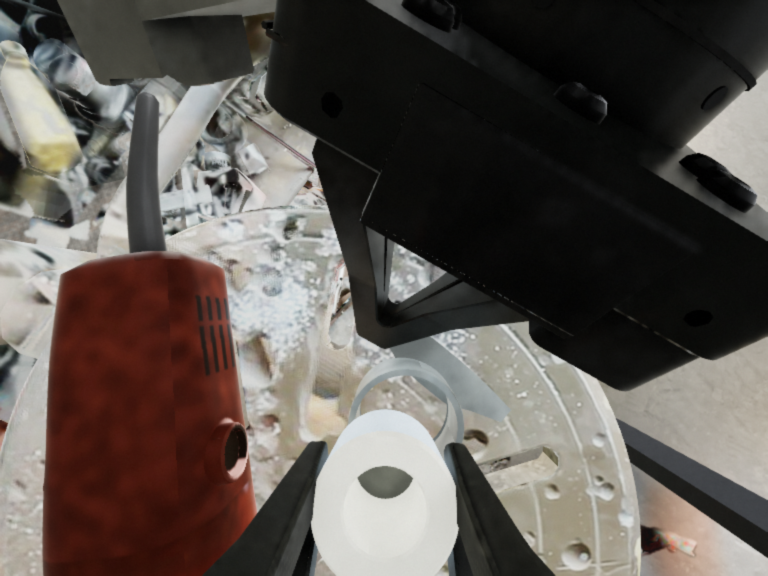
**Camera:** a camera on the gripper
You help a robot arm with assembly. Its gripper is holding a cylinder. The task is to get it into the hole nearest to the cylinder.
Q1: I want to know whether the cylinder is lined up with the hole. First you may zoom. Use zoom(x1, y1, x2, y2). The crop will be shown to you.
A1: zoom(270, 276, 570, 576)
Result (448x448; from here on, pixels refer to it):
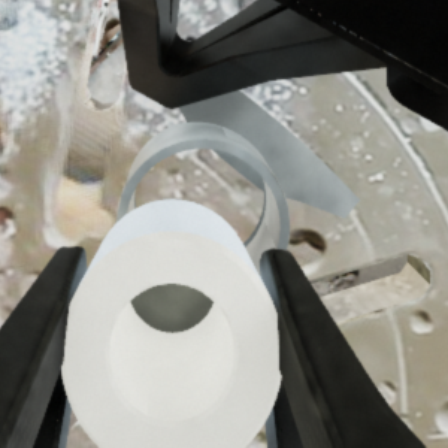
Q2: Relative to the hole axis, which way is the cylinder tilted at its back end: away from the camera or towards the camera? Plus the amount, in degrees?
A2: 9° towards
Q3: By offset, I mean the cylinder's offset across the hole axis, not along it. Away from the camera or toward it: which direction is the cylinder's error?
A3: Away from the camera.
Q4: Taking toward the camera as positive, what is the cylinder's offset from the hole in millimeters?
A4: -10 mm
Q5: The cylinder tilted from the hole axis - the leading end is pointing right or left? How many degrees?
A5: 1° left
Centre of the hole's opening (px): x=202, y=226
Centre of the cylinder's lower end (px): x=172, y=281
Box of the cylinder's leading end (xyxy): [92, 198, 251, 369]
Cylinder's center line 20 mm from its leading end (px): x=171, y=320
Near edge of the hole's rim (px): x=200, y=148
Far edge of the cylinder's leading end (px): x=174, y=370
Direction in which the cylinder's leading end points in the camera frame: [0.01, 0.18, 0.98]
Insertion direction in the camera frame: [0.02, 0.03, 1.00]
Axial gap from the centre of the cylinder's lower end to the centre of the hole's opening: 6 mm
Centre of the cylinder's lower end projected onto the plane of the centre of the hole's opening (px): x=172, y=269
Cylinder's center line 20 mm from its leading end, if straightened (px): x=170, y=338
